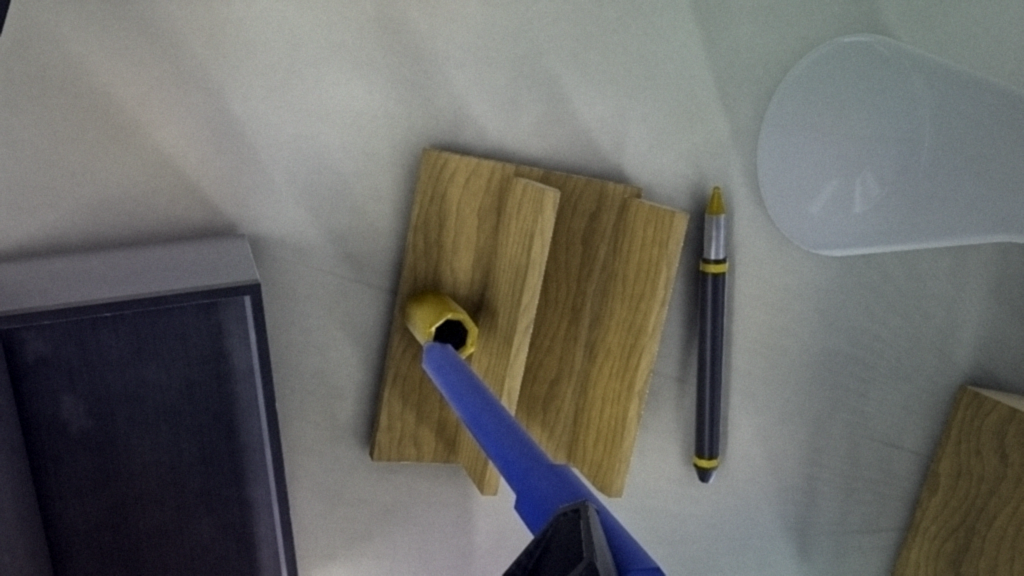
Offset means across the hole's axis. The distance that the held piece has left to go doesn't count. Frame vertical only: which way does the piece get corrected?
Toward the bottom
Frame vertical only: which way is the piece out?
Toward the top
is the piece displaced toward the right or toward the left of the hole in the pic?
toward the left
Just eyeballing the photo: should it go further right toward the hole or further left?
It should go further right.
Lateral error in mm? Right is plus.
-10.3 mm
